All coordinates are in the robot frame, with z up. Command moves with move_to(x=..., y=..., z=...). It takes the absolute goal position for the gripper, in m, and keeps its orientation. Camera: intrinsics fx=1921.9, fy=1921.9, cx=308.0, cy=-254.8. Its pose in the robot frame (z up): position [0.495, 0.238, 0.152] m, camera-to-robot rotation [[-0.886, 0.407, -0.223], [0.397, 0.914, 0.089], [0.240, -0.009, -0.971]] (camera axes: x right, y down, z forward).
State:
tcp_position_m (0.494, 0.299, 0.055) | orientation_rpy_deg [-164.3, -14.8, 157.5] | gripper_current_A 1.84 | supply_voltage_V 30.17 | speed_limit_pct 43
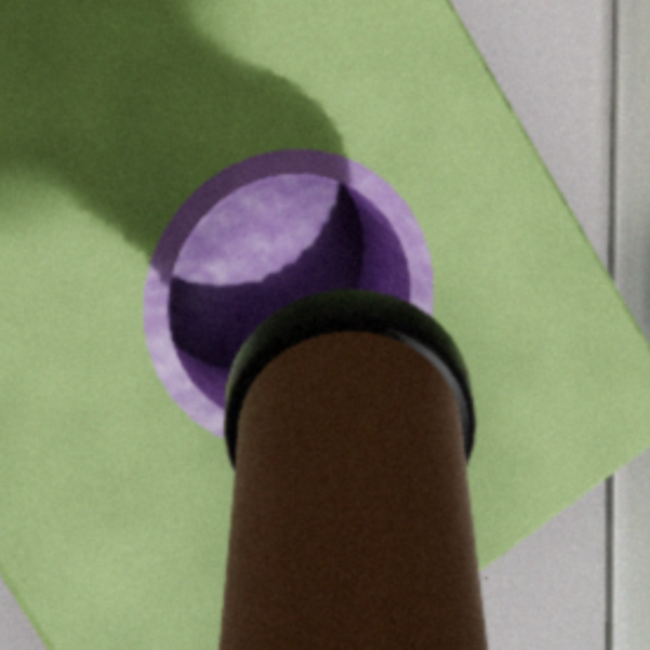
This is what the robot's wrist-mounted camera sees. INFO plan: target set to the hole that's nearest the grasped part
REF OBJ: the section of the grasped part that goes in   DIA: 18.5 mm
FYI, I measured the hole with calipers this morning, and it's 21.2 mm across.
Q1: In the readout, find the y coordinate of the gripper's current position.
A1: 0.299
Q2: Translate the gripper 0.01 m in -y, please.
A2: move_to(x=0.494, y=0.289, z=0.055)
